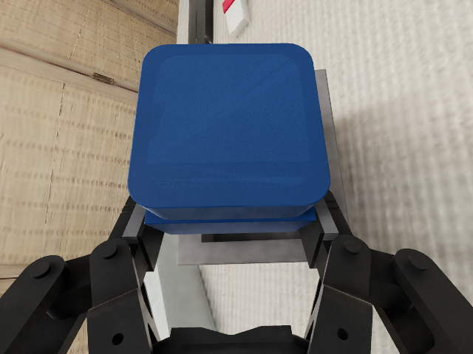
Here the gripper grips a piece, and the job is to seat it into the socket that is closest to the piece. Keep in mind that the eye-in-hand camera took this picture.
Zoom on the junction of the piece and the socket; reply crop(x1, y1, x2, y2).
crop(110, 60, 360, 310)
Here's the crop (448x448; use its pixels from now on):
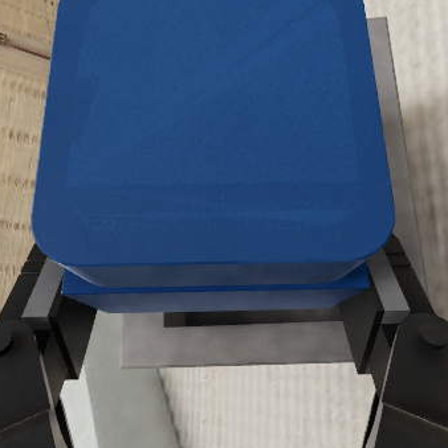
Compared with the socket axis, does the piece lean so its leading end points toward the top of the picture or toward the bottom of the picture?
Down
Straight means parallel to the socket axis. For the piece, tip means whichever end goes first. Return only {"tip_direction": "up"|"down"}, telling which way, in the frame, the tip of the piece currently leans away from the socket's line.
{"tip_direction": "down"}
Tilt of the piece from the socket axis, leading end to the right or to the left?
Left
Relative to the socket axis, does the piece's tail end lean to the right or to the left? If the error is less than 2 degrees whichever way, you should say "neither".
Right
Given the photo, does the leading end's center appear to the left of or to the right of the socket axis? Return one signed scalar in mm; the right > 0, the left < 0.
-12.4
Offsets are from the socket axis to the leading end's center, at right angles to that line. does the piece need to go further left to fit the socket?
no
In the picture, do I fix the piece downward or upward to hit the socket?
Fix it downward in the picture.
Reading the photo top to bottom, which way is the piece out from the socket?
Toward the top
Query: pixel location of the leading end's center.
(217, 206)
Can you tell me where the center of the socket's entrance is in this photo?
(259, 223)
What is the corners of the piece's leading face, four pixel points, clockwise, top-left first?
(118, 116), (311, 113), (330, 308), (106, 313)
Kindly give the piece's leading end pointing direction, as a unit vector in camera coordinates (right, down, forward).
[0.00, 0.32, 0.95]
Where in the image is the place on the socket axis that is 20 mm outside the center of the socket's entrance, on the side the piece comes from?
(257, 207)
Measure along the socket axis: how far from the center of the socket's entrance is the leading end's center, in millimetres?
Unclear when looking along the axis: roughly 9 to 25 mm. A look from the side would help.
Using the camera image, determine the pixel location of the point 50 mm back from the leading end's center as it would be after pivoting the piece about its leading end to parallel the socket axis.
(184, 138)
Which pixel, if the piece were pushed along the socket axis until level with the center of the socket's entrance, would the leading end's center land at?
(221, 216)
